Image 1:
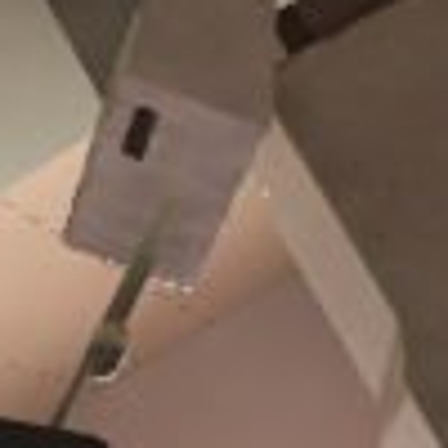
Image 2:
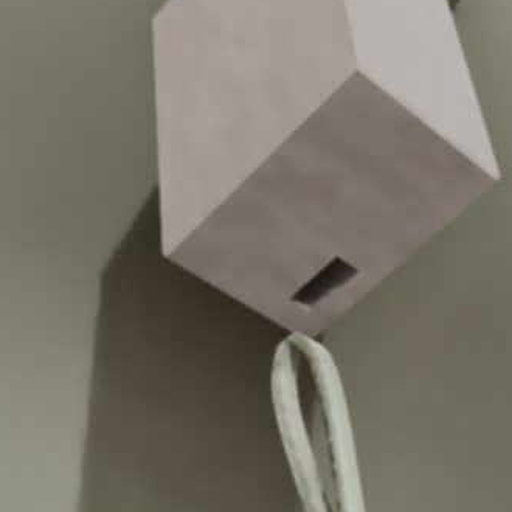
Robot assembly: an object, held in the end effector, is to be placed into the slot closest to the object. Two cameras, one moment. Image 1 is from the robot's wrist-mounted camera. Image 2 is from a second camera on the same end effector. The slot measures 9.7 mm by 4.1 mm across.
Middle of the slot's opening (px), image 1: (139, 133)
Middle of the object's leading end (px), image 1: (173, 203)
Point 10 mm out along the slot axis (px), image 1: (132, 163)
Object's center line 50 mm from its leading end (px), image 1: (79, 391)
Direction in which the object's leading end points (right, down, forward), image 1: [0.22, -0.57, 0.79]
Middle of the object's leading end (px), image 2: (294, 342)
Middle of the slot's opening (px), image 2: (323, 285)
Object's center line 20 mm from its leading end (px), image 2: (327, 476)
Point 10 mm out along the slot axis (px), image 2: (331, 336)
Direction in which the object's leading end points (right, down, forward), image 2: [-0.23, -0.84, 0.49]
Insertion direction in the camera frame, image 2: [-0.14, -0.78, 0.61]
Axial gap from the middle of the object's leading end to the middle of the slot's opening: 16.1 mm
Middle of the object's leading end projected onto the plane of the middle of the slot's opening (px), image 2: (283, 256)
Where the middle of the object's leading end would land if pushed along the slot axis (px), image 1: (181, 151)
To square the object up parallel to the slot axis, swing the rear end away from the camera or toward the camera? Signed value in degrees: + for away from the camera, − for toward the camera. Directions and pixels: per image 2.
-8
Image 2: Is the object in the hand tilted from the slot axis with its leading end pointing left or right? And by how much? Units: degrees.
Left, 5°
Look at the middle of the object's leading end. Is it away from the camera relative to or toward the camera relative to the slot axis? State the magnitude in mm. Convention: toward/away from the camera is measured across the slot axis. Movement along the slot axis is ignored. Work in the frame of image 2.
Toward, 6.0 mm
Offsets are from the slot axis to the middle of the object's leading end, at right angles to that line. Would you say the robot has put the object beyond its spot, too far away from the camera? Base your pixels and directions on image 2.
No
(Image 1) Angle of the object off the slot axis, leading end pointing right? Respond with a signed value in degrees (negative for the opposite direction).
9
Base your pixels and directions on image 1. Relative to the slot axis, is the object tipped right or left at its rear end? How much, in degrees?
Left, 9°
